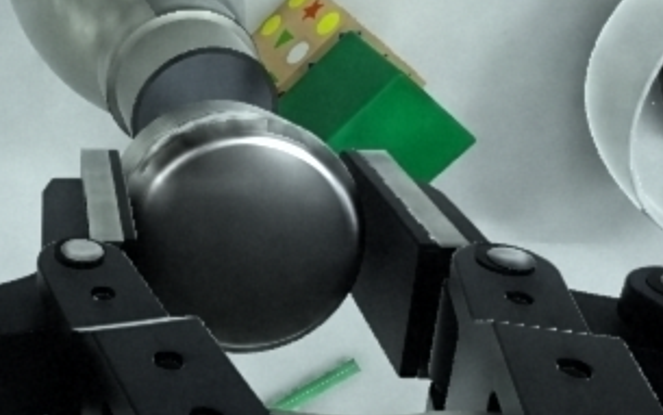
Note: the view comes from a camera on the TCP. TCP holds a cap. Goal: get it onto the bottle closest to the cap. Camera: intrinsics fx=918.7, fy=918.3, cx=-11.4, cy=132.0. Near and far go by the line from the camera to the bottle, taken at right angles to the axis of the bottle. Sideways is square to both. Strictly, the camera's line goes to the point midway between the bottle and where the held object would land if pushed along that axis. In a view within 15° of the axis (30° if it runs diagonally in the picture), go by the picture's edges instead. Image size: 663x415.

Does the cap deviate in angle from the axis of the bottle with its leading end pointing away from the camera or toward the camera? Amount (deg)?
away, 19°
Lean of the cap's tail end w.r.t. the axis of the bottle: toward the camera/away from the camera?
toward
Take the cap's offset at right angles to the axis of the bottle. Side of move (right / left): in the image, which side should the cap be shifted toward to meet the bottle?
Right
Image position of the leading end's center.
(214, 205)
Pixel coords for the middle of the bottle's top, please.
(205, 116)
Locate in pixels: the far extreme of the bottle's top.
(237, 171)
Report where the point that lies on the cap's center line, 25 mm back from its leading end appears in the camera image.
(244, 239)
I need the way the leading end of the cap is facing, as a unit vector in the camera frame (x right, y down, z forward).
[0.05, -0.14, 0.99]
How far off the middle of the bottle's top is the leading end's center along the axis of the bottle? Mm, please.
31.5 mm
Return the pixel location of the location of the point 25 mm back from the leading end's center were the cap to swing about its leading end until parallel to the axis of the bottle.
(257, 284)
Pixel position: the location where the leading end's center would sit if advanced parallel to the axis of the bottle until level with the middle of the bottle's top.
(172, 130)
